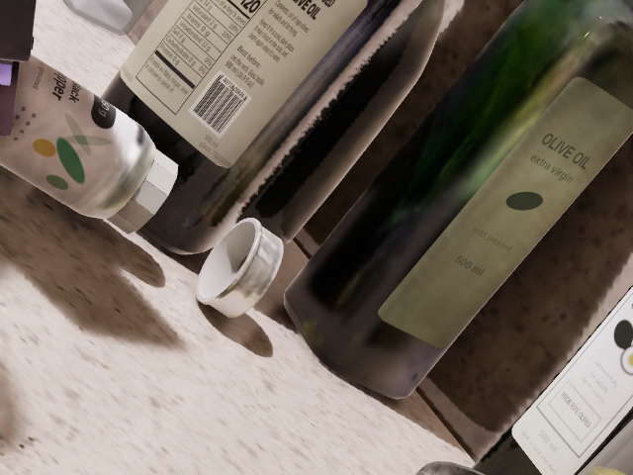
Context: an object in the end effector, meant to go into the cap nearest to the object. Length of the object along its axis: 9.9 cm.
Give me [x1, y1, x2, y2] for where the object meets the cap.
[0, 60, 360, 420]
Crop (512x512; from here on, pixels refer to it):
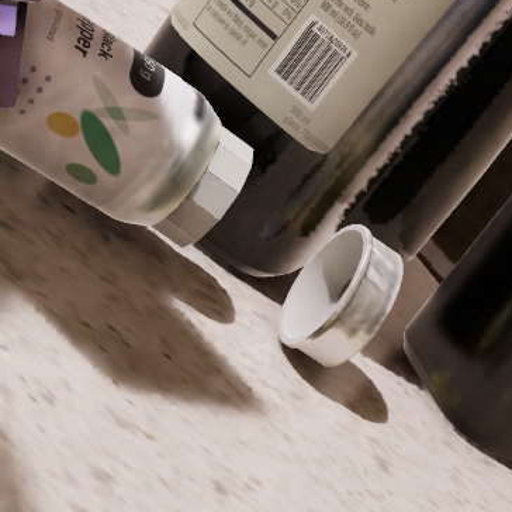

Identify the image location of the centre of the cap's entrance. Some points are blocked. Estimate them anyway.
(323, 284)

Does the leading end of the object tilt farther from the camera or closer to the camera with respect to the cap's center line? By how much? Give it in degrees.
Closer, 1 degree

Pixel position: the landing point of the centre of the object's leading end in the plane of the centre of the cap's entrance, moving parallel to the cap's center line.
(327, 276)

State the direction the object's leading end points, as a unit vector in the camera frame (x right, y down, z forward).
[0.75, 0.55, 0.37]

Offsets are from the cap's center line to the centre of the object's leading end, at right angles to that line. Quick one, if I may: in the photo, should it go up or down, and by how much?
Down, 2.7 mm

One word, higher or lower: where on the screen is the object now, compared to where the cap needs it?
higher

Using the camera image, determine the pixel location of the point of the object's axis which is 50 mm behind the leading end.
(80, 98)

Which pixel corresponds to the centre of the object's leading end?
(213, 195)

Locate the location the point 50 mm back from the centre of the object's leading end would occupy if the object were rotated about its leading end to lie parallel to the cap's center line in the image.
(79, 101)

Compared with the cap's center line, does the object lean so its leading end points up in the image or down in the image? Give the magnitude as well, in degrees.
Down, 1 degree

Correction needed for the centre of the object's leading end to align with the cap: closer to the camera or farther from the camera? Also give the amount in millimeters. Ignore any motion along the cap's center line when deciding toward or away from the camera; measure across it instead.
Closer, 1.1 mm

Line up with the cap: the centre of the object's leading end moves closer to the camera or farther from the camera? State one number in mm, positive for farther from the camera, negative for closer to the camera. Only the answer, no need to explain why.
-1.1
